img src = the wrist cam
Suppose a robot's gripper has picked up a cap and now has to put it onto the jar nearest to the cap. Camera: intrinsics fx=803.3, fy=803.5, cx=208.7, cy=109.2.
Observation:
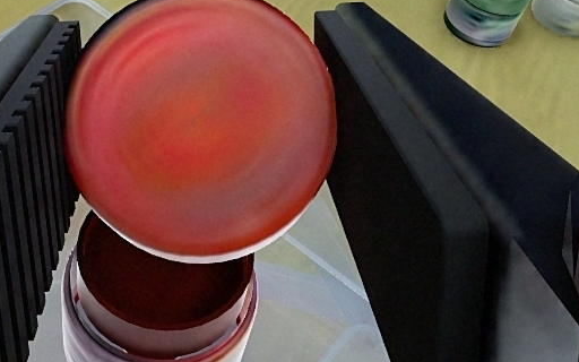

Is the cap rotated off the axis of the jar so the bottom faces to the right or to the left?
right
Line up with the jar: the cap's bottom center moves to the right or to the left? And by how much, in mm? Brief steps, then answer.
Bottom at (201, 134), jar at (166, 248)
Gap along the axis ≈ 27.7 mm
Pushed straight on, it lands at (182, 247)
Its miss has a component of 15.2 px to the right
Scale that way ≈ 6.35 px/mm
Offset = 15.2 / 6.35 = 2.4 mm
So: 2.4 mm left
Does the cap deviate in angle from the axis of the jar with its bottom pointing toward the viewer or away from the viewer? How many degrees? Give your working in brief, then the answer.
If it were straight, the cap would be seen about 41° from end-on
It's seen about 12° from end-on
Its top leans 41 - 12 = 29° toward the viewer, so its bottom points away from the viewer
So: 29 deg away
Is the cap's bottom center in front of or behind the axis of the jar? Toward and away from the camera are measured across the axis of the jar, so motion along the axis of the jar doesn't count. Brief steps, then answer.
Bottom at (201, 134), jar at (166, 248)
Gap along the axis ≈ 27.7 mm
Pushed straight on, it lands at (182, 247)
Its miss has a component of 3.3 px away from the viewer
Scale that way ≈ 5.44 px/mm
Offset = 3.3 / 5.44 = 0.6 mm
So: behind
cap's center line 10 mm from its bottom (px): (199, 117)
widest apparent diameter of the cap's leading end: 255 px
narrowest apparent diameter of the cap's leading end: 248 px
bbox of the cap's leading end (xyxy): [74, 14, 328, 263]
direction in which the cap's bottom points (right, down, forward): [0.01, 0.23, 0.97]
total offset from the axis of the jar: 2.5 mm
